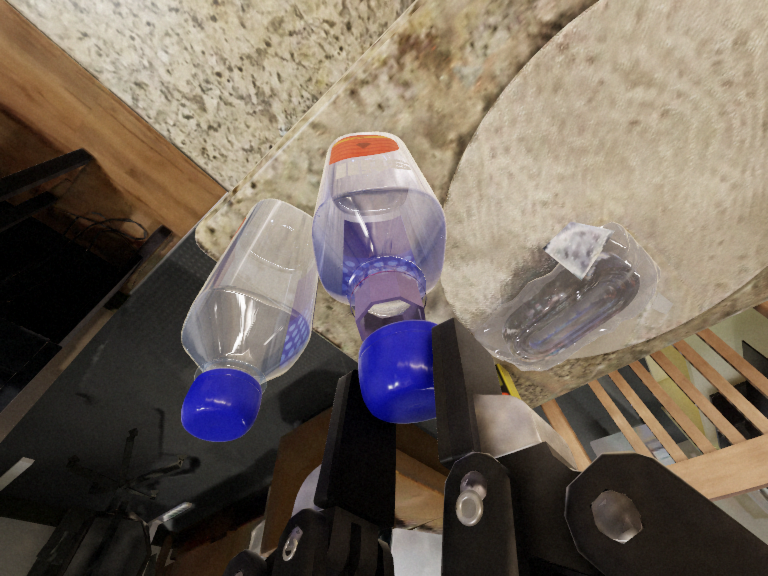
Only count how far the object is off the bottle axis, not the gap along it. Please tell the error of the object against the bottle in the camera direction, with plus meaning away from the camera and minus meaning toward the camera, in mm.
-1 mm
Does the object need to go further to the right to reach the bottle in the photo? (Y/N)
N
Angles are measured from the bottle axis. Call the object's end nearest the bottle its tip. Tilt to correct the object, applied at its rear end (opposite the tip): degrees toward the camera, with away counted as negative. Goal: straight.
11°
